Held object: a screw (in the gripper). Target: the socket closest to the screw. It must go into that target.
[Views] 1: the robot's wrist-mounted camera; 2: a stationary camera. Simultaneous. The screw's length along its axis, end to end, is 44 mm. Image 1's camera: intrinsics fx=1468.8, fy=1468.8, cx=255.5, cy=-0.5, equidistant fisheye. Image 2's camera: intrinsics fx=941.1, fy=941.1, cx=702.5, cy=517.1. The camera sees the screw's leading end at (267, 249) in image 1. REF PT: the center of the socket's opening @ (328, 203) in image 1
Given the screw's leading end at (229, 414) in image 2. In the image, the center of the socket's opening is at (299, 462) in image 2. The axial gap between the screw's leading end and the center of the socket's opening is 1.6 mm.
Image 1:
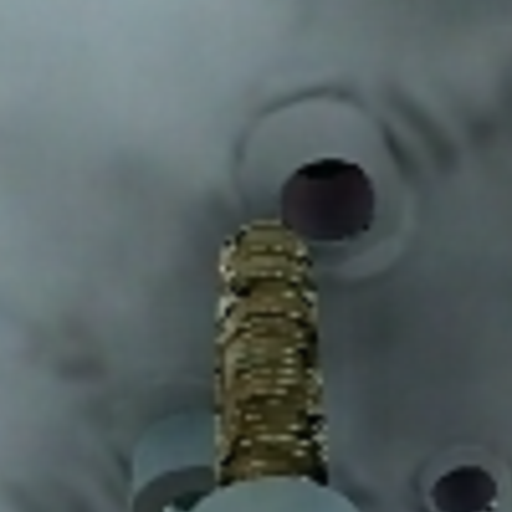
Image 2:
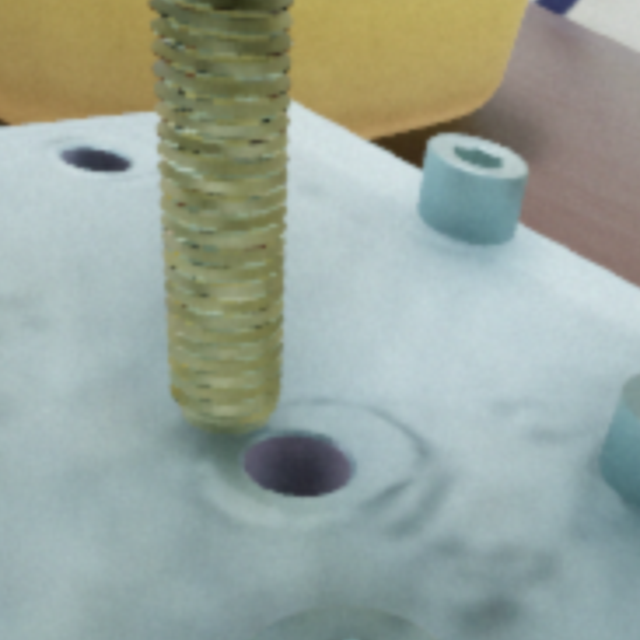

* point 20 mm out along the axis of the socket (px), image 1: (345, 335)
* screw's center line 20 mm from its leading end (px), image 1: (271, 395)
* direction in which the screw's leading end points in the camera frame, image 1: [-0.01, -0.40, 0.92]
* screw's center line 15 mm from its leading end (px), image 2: (227, 241)
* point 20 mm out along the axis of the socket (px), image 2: (321, 232)
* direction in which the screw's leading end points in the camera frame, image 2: [-0.29, 0.75, 0.59]
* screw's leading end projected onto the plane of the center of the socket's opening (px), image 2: (229, 430)
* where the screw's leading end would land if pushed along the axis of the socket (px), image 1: (266, 240)
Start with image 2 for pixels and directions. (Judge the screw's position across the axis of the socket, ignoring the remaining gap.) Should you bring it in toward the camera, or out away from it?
In toward the camera
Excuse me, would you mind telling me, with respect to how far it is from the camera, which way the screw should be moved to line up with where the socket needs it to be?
Nearer the camera
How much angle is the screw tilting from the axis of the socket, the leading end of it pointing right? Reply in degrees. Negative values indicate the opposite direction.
2
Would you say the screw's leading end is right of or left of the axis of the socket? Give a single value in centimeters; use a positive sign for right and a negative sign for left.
-0.5
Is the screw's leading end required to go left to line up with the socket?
no
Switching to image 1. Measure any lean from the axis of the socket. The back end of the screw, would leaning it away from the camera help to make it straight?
No
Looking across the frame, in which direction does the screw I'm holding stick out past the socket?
To the left.
